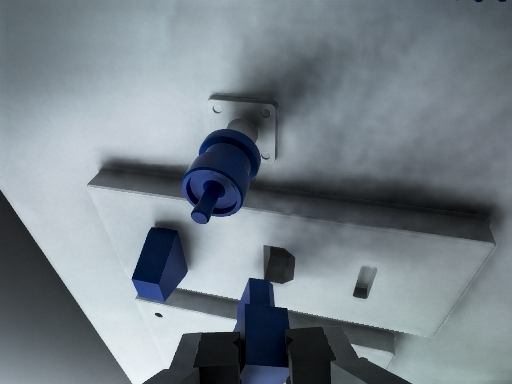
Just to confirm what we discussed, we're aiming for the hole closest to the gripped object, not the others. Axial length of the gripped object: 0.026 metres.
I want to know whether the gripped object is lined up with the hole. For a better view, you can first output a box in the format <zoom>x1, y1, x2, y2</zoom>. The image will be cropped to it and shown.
<zoom>160, 194, 350, 384</zoom>
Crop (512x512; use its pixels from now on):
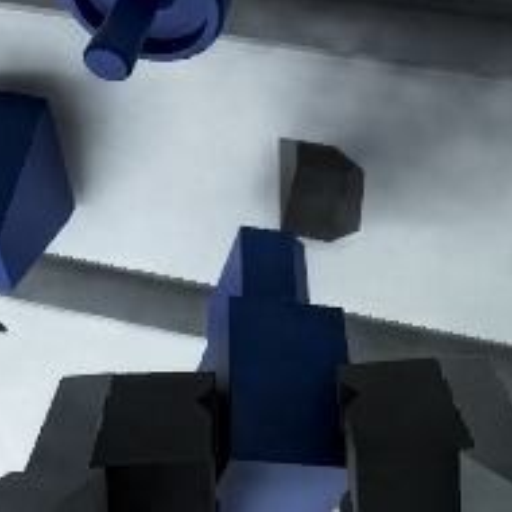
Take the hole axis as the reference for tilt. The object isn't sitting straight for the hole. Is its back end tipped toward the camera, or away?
Toward
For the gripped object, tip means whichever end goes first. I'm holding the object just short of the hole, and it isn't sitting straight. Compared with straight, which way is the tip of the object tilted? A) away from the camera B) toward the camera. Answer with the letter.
A
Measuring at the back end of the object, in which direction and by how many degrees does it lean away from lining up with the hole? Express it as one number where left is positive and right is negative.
-15°
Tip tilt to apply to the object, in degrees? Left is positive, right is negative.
-15°
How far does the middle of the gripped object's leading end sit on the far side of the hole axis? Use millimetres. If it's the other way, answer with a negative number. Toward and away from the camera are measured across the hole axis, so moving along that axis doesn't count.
+5.4
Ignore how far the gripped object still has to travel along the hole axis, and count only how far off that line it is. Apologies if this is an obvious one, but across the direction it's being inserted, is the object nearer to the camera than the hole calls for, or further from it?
further
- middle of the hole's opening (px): (317, 194)
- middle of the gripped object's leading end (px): (256, 272)
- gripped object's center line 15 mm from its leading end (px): (262, 397)
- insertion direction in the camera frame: [0.23, -0.63, 0.74]
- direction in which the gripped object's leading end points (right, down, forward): [-0.04, -0.63, 0.78]
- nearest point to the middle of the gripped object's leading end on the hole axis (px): (303, 258)
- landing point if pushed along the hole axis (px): (273, 209)
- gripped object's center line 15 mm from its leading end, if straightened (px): (224, 396)
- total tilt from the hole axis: 15 degrees
